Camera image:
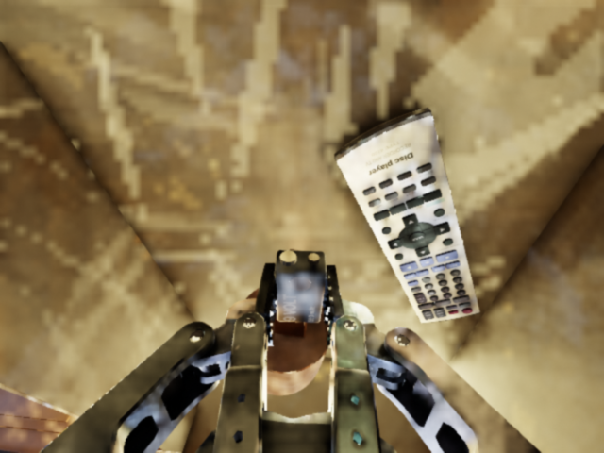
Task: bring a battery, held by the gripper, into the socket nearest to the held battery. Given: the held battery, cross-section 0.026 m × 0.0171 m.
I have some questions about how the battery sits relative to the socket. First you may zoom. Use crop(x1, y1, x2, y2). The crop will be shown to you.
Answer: crop(230, 250, 360, 380)
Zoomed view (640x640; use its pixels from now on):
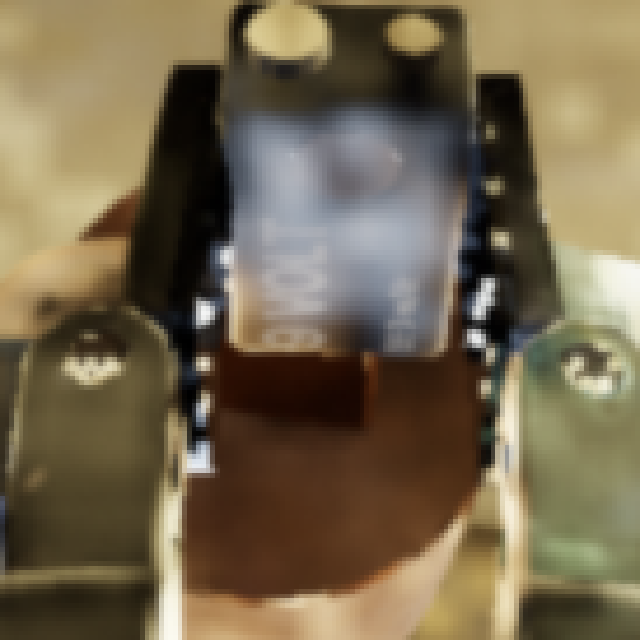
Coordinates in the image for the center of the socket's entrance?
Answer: (272, 344)
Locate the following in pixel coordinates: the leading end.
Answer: (339, 298)
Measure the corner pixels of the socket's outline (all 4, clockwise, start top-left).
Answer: (181, 264), (385, 296), (372, 432), (149, 397)
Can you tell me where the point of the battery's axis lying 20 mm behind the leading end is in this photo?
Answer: (343, 200)
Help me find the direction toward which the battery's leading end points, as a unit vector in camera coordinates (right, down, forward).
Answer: [-0.03, 0.78, 0.63]
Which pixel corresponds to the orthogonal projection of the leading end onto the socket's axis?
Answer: (277, 310)
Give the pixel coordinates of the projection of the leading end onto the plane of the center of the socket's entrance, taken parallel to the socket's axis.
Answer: (332, 332)
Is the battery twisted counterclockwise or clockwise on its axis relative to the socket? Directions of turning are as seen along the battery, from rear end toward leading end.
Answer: counterclockwise
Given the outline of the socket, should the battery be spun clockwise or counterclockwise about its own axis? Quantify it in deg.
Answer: 5° clockwise
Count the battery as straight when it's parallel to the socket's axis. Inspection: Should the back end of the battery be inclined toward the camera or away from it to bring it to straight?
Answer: The back end should be inclined 2° toward the camera.
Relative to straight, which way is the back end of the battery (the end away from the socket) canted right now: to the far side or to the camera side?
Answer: Far side
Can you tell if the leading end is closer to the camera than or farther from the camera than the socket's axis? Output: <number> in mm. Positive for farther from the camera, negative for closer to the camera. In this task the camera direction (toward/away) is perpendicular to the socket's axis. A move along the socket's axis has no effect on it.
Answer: 3
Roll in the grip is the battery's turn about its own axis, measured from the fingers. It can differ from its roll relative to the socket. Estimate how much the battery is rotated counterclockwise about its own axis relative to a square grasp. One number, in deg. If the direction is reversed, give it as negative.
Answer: 0
